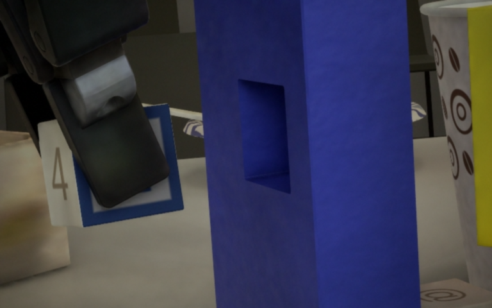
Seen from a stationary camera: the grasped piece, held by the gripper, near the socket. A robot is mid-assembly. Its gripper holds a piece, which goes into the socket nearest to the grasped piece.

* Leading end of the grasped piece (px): (158, 158)
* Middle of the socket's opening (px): (263, 134)
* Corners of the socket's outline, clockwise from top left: (237, 78), (284, 85), (290, 194), (244, 179)
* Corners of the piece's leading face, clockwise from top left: (132, 110), (169, 102), (185, 210), (147, 209)
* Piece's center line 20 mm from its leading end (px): (92, 168)
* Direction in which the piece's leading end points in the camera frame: [0.89, -0.14, 0.42]

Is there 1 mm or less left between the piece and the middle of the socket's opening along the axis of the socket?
No
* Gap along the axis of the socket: 0.0331 m
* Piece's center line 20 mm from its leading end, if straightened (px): (92, 167)
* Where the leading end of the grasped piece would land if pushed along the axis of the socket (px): (261, 143)

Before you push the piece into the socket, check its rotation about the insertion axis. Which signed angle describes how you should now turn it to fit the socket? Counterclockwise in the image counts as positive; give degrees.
-9°

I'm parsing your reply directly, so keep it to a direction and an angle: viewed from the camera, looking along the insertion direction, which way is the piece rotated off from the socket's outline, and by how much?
counterclockwise 9°
